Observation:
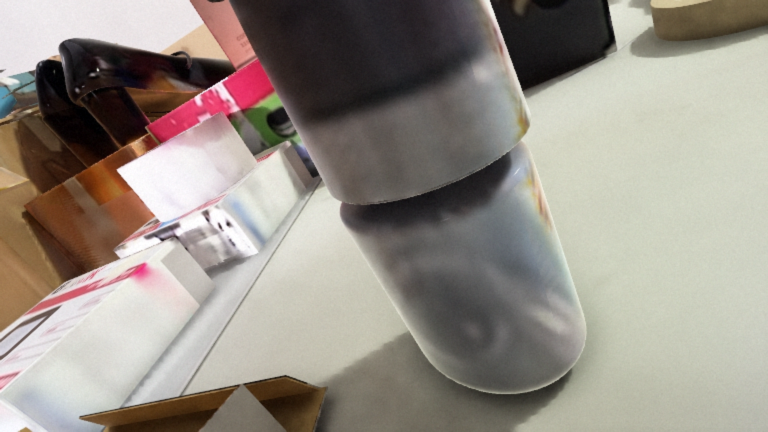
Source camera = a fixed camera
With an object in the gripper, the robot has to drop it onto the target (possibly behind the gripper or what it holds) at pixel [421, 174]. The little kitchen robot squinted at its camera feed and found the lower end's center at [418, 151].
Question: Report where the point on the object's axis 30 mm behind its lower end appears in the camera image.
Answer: [353, 10]

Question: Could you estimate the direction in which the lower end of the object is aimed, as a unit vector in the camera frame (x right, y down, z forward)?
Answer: [0.43, 0.80, 0.41]

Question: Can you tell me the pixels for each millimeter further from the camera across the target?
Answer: 1.6

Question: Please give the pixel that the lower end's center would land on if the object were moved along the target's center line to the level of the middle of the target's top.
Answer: [428, 172]

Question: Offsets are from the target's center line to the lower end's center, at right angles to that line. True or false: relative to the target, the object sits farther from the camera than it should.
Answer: False

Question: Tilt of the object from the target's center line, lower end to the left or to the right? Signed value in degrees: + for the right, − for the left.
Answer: -1

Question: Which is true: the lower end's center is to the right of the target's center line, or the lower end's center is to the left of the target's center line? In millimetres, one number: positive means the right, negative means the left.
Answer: 2
